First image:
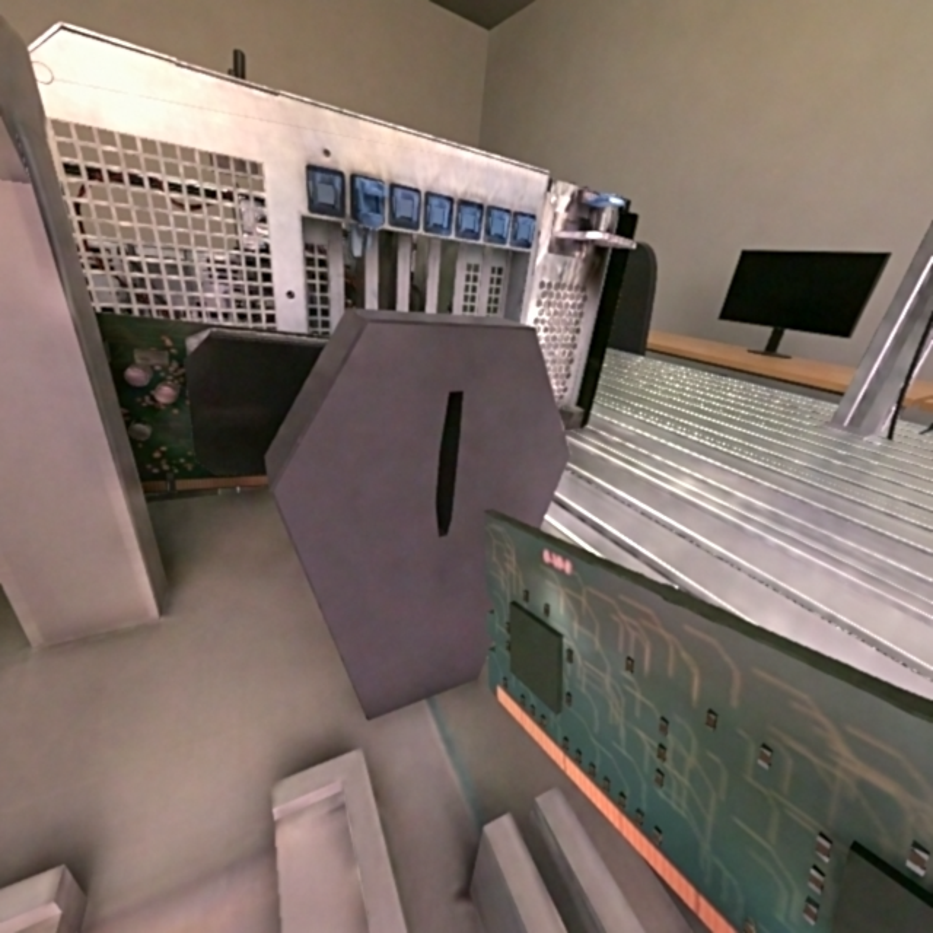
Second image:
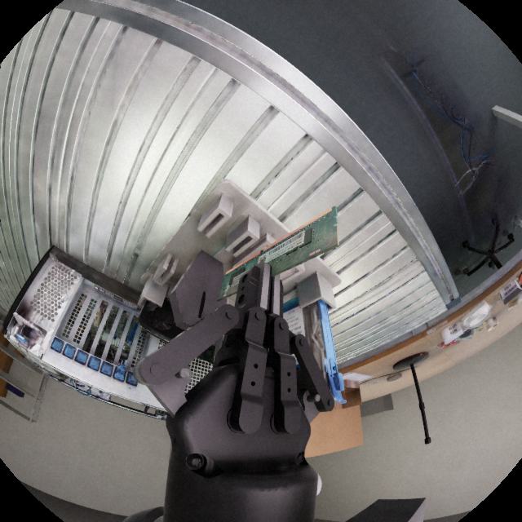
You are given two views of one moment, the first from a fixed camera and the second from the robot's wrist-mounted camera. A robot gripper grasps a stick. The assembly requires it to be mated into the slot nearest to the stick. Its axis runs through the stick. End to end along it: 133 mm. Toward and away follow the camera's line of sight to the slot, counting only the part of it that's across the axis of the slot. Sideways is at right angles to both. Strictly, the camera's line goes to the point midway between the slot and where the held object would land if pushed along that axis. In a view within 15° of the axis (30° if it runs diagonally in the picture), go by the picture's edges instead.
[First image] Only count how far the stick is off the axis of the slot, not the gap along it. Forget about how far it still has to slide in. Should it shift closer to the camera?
Yes

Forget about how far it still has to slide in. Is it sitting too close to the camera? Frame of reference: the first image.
No

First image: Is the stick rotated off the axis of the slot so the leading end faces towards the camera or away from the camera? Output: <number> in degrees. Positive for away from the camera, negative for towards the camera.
9

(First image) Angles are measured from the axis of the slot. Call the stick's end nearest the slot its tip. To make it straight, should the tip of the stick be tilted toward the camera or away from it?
The tip should be tilted 9° toward the camera.

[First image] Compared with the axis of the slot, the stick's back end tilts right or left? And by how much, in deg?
Right, 13°

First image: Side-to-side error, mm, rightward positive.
-8.9 mm

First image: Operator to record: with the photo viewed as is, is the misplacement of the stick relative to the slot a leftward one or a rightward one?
Leftward
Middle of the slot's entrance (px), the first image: (447, 470)
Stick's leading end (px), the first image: (489, 603)
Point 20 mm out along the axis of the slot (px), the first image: (497, 523)
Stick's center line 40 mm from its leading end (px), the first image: (798, 841)
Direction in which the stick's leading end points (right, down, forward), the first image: [-0.53, -0.17, 0.83]
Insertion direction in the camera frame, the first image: [-0.44, -0.42, 0.79]
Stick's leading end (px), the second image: (221, 286)
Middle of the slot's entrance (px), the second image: (202, 304)
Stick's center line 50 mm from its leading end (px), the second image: (251, 270)
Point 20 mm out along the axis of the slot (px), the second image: (213, 296)
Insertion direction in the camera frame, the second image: [-0.70, 0.50, 0.51]
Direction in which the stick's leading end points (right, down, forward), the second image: [-0.61, 0.34, 0.71]
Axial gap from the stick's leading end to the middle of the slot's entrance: 25.9 mm
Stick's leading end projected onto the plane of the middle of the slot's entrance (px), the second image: (206, 297)
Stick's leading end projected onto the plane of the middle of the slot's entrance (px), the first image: (428, 516)

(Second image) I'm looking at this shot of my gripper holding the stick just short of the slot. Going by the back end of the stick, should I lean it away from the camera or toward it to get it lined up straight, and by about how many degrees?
Away from the camera, 15°

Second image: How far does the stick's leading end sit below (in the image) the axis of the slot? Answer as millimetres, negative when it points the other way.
-3.1

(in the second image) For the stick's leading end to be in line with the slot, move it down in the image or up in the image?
Down
